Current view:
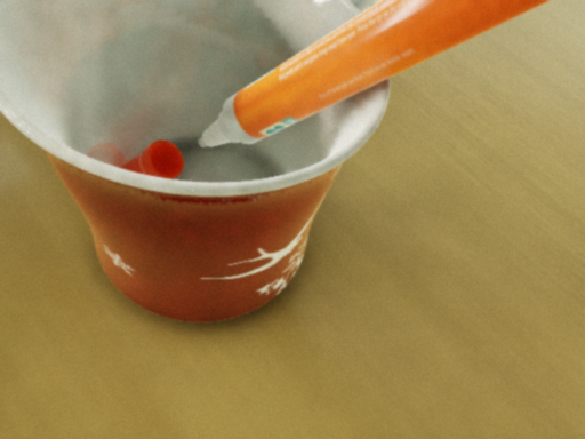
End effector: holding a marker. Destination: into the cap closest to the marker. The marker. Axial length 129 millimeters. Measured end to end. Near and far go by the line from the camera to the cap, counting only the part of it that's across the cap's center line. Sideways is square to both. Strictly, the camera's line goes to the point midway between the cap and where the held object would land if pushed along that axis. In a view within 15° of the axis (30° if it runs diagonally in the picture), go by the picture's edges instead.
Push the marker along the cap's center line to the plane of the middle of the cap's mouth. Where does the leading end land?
[184, 151]
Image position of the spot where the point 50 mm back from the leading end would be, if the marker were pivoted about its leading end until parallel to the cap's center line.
[303, 96]
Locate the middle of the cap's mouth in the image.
[166, 159]
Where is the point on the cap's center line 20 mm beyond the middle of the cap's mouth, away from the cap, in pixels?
[196, 145]
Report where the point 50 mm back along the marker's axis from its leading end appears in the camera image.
[298, 89]
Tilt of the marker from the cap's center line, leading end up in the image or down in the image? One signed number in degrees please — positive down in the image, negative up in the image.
3
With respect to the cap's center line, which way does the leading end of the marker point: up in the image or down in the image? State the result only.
Down
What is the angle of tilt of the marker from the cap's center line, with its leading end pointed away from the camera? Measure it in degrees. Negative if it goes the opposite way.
1
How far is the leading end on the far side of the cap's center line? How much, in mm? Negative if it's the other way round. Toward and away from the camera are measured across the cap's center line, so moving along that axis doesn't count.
9
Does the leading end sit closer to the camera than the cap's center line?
No
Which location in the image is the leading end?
[201, 143]
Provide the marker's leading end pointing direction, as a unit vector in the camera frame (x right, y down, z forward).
[-0.73, 0.17, 0.66]
